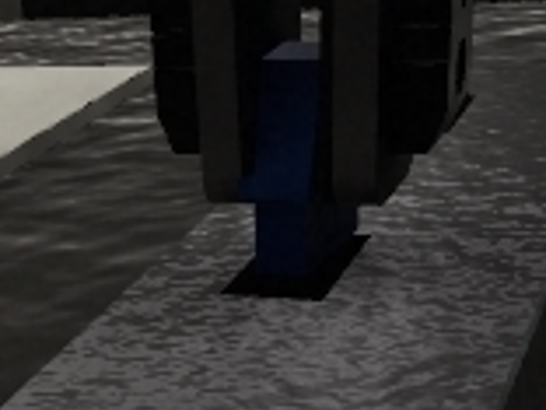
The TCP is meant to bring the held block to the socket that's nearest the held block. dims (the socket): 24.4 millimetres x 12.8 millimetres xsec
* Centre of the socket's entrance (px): [297, 263]
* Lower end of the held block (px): [309, 250]
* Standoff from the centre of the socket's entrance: 0.6 mm
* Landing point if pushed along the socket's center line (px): [309, 254]
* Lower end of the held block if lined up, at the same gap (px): [297, 259]
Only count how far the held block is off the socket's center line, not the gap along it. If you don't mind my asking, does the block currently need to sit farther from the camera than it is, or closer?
closer
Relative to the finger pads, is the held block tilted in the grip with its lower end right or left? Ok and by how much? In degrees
0°
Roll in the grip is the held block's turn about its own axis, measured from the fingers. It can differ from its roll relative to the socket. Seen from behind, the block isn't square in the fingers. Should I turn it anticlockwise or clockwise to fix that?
anticlockwise
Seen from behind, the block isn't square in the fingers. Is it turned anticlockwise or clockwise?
clockwise
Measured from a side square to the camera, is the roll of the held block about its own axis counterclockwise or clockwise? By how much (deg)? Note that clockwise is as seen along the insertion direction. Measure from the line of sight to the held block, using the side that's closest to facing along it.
Clockwise, 23°
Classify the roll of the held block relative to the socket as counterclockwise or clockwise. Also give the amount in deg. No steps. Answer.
Clockwise, 7°
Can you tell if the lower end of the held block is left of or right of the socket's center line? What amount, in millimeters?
Right, 1.4 mm
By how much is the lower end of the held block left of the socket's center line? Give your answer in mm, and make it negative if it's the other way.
-1.4
